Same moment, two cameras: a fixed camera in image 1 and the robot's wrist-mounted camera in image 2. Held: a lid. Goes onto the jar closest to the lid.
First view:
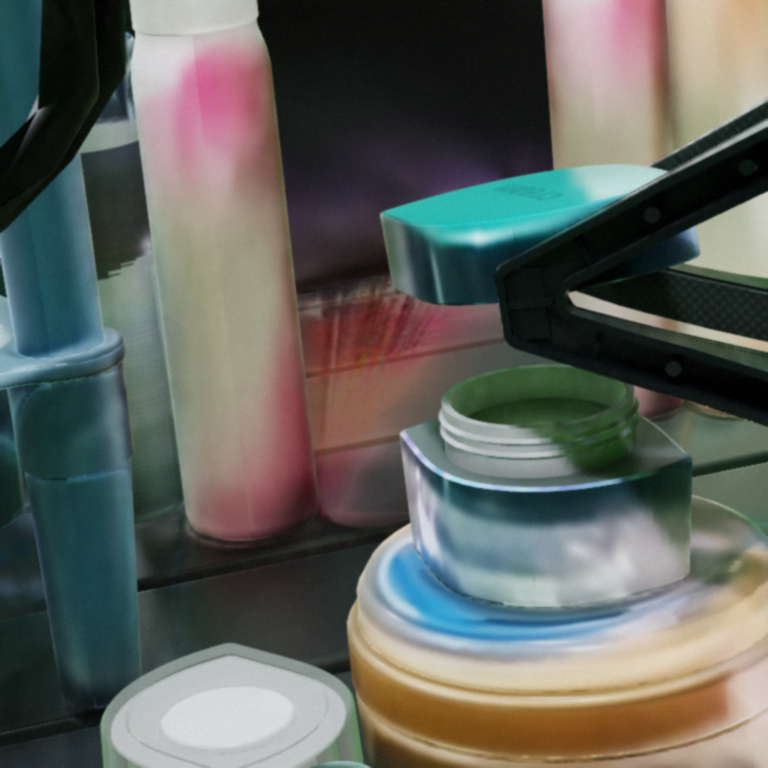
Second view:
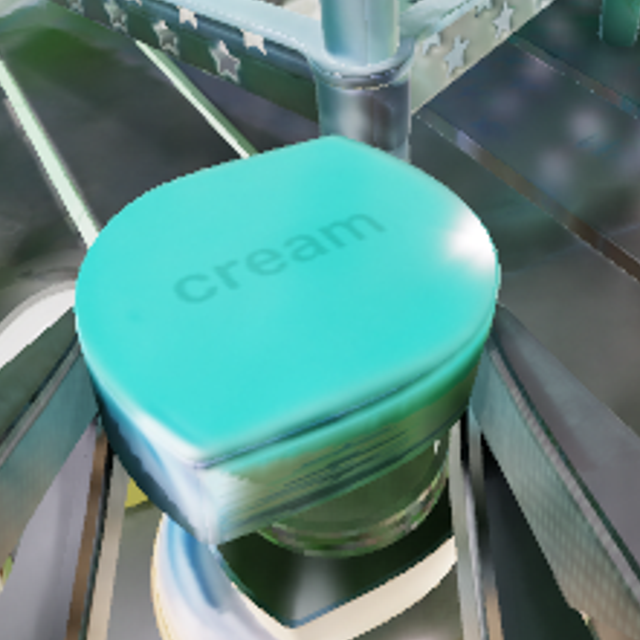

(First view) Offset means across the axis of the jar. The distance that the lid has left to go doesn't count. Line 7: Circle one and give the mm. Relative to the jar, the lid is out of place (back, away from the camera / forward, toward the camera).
Forward, toward the camera, 4 mm
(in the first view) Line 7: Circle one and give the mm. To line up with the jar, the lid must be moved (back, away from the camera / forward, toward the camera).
Back, away from the camera, 4 mm
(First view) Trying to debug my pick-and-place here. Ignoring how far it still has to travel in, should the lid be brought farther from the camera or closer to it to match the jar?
Farther
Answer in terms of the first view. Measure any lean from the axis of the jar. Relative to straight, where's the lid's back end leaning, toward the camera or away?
It's leaning away from the camera.
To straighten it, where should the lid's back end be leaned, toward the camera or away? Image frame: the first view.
It should be leaned toward the camera.
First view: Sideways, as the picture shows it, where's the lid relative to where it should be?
Too far right
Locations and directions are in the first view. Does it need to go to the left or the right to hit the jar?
left
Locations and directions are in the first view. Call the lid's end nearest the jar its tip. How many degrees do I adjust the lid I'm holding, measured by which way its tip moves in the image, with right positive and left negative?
-6°
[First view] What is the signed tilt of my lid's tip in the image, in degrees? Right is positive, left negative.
6°
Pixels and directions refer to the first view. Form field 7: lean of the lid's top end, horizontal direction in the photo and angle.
Left, 6°
